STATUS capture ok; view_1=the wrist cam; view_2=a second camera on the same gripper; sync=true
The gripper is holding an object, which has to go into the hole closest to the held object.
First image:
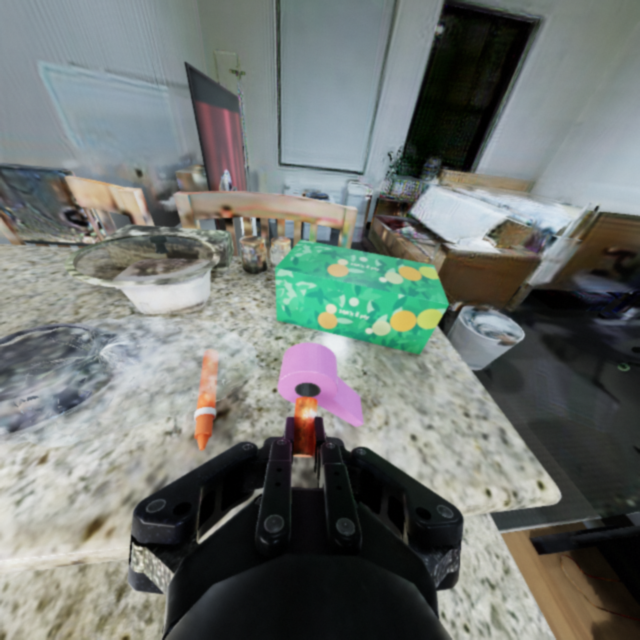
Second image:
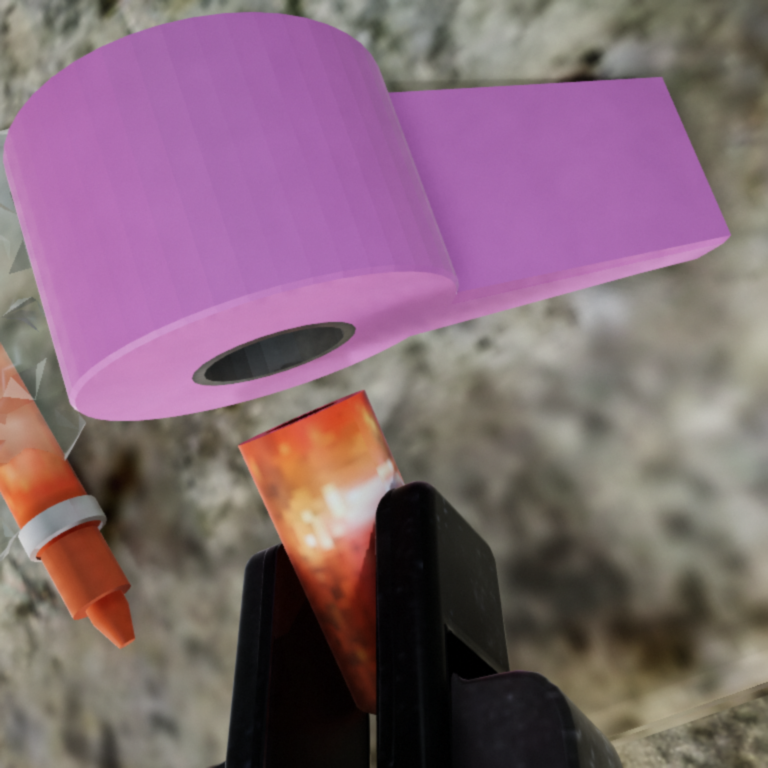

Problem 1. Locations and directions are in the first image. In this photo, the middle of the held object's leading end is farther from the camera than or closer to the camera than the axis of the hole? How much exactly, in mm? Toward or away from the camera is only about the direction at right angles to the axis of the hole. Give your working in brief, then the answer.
The first image: leading end at (306, 400), hole at (307, 390)
The second image: leading end at (301, 417), hole at (275, 355)
Let g be the gap along the axis, d the offset away from the first image's camera, and s the offset to the right in the first image
s ≈ -0.2 mm
In the first image it looks 8.6 mm out along the axis: 0.84 g + 0.54 d = 8.6
In the second image it looks 0.8 mm across the axis (right is positive): 0.49 d + 0.87 s = 0.8
Solving: g = 9.0 mm, d = 2.0 mm
So: Farther, 2.0 mm
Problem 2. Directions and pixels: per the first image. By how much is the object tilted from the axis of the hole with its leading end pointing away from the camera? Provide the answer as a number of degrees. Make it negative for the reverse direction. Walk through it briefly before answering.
If it were straight, the object would be seen about 60° from end-on
It's seen about 72° from end-on
Its rear end leans 72 - 60 = 12° farther from the camera, so its leading end points closer to the camera
So: -12
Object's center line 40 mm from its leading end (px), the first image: (302, 454)
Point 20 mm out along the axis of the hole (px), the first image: (306, 411)
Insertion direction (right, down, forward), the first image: [0.02, -0.64, 0.77]
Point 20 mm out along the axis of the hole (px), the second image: (321, 496)
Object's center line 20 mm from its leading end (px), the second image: (360, 550)
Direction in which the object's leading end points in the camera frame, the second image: [-0.40, -0.92, -0.04]
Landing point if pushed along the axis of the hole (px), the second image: (281, 356)
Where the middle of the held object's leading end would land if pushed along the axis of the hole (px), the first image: (307, 391)
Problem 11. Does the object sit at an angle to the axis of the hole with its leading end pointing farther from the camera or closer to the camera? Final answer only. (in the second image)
Closer
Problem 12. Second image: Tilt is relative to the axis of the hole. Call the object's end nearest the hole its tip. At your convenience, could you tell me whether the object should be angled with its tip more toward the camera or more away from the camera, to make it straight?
Away
